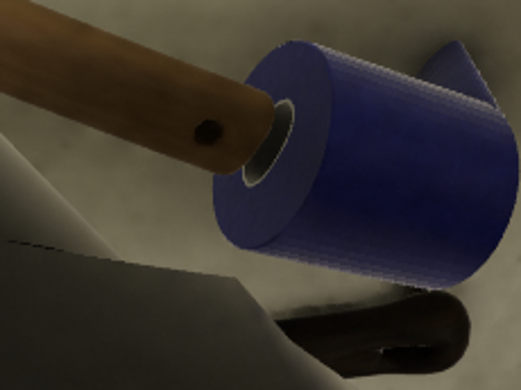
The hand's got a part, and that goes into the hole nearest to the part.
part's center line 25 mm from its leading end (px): (161, 104)
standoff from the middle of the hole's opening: 13.2 mm
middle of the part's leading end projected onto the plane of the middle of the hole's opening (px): (306, 153)
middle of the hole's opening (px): (267, 143)
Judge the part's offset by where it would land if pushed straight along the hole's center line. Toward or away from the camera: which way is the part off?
Toward the camera
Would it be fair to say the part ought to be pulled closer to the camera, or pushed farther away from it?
pushed
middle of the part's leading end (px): (257, 139)
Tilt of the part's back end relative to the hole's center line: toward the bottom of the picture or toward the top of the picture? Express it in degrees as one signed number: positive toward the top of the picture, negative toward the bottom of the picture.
3
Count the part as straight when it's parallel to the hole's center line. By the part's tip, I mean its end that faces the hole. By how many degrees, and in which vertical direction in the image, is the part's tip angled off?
3° down
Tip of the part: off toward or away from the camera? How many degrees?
Away, 4°
